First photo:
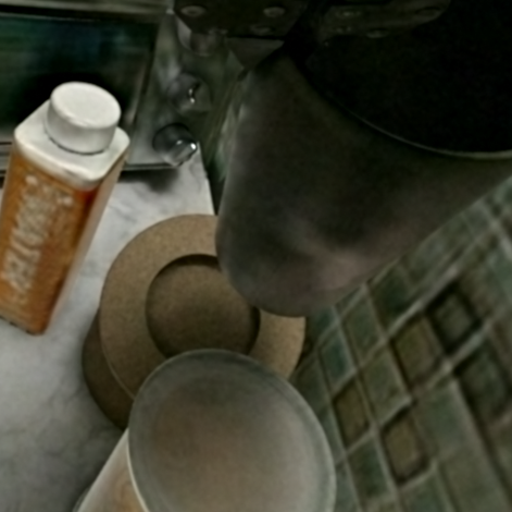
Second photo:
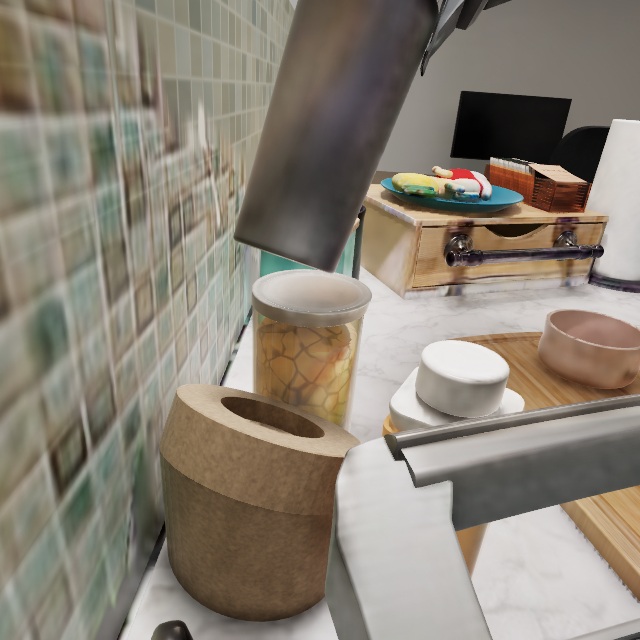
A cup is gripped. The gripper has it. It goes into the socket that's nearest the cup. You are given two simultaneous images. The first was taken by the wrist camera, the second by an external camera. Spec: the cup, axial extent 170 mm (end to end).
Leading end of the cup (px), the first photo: (283, 247)
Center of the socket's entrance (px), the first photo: (203, 312)
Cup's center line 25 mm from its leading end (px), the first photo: (296, 227)
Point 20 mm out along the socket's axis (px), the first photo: (207, 305)
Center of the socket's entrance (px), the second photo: (273, 416)
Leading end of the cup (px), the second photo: (283, 257)
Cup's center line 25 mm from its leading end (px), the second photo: (295, 221)
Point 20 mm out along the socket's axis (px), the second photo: (282, 388)
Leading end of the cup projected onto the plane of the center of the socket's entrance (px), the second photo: (233, 407)
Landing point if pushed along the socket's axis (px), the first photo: (243, 292)
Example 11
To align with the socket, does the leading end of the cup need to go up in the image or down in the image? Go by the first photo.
Down
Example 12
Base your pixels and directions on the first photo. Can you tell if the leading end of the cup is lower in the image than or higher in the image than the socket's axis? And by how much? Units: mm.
Higher, 13.2 mm
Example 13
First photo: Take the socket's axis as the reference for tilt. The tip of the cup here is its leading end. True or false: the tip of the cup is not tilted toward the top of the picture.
True
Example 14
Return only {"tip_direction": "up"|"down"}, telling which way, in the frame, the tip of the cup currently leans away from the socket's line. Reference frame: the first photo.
{"tip_direction": "down"}
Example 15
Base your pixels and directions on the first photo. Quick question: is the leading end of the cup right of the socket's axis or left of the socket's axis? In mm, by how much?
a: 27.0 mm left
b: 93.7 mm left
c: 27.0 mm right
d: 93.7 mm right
c
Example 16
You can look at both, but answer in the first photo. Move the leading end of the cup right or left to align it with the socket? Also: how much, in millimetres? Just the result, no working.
Left, 27.0 mm
